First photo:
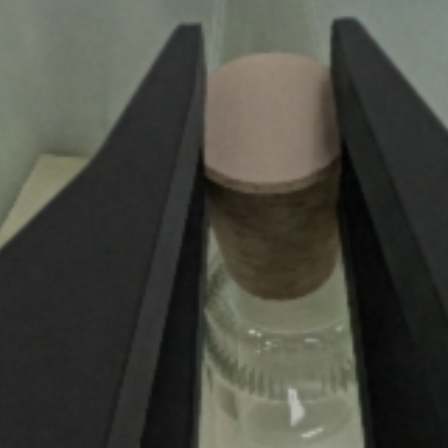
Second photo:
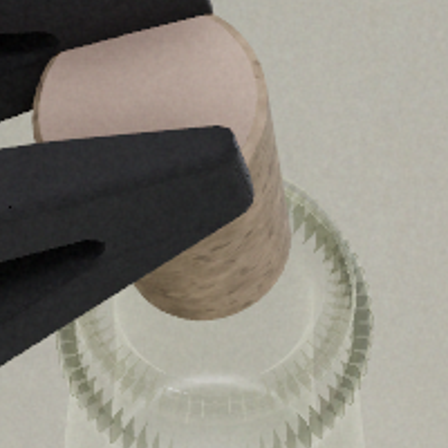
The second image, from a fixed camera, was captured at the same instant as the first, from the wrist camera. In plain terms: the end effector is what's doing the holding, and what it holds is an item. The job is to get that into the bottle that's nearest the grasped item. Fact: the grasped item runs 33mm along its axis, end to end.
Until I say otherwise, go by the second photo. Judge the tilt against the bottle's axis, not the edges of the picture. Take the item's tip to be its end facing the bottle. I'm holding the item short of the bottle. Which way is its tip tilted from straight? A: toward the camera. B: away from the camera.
B
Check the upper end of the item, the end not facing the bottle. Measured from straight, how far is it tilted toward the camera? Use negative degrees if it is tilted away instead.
1.5°
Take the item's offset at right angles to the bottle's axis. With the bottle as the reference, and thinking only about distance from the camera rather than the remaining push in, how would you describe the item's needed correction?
Closer to the camera
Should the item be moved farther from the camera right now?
No
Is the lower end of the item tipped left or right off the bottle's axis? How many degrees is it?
right, 10.1°
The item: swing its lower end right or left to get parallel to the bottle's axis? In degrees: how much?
left, 10.1°
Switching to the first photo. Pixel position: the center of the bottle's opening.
(293, 273)
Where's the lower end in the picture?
(281, 255)
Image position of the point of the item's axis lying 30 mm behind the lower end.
(271, 131)
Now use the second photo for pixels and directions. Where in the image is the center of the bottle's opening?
(214, 280)
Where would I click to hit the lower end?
(209, 246)
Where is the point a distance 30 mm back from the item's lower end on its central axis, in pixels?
(154, 120)
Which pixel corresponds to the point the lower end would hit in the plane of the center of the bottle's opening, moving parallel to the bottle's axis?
(209, 266)
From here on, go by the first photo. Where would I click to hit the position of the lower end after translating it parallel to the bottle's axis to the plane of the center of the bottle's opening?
(282, 275)
